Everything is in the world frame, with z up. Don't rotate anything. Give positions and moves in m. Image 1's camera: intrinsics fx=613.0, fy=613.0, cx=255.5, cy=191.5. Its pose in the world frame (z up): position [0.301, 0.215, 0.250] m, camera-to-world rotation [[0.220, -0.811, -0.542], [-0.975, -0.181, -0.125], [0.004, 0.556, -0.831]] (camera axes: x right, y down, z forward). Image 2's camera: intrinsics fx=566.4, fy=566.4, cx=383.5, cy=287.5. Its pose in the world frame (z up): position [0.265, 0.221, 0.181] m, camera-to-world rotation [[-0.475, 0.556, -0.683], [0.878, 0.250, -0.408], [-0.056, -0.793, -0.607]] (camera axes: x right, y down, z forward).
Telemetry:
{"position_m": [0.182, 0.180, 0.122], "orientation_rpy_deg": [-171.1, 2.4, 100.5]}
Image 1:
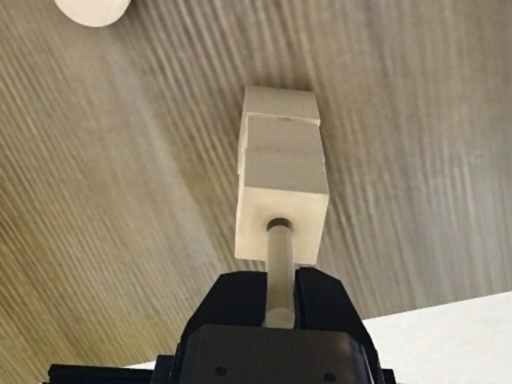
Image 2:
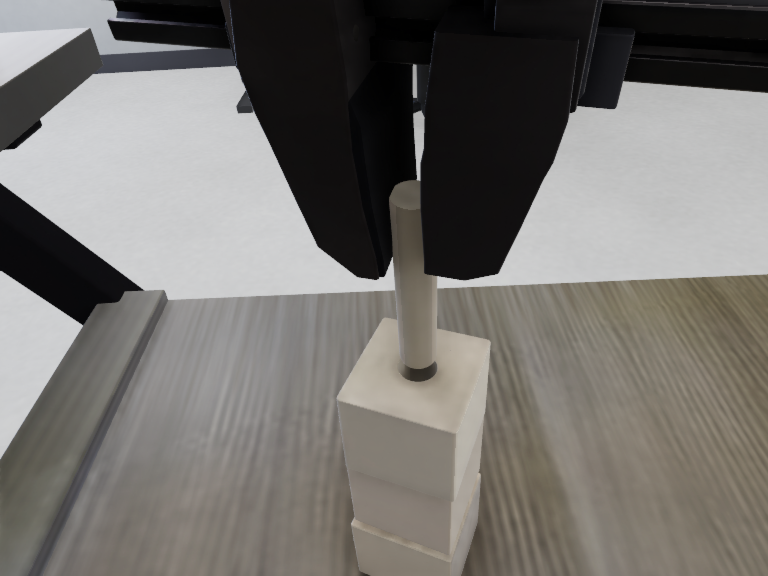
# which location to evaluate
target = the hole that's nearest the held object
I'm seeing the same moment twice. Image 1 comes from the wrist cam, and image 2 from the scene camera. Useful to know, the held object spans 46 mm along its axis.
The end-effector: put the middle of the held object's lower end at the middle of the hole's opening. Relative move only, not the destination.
[0.000, 0.000, -0.004]
